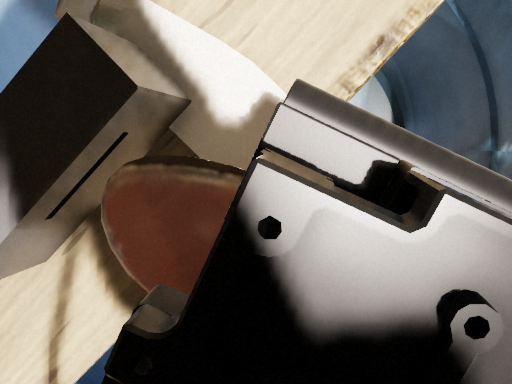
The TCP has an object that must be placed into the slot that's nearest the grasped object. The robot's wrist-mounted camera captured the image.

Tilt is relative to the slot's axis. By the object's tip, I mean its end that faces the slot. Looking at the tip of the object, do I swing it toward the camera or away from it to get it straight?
Toward
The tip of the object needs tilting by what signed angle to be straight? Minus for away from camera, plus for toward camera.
+8°
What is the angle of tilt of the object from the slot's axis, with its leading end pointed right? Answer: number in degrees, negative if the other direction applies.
-15
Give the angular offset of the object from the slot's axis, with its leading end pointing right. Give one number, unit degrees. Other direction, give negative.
-15
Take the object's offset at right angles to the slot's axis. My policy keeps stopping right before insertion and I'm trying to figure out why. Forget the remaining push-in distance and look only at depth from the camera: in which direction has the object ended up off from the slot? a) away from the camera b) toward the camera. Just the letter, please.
b
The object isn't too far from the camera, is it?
No, it isn't.
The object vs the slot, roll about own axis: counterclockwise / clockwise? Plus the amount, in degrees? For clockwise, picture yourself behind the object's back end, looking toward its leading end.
1° counterclockwise
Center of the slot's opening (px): [86, 176]
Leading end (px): [106, 185]
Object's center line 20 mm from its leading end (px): [158, 215]
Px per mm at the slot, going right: 2.7
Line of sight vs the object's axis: 68°
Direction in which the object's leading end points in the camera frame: [-0.87, -0.49, 0.13]
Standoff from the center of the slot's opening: 15 mm
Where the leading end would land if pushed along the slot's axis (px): [75, 153]
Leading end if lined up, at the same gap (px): [113, 205]
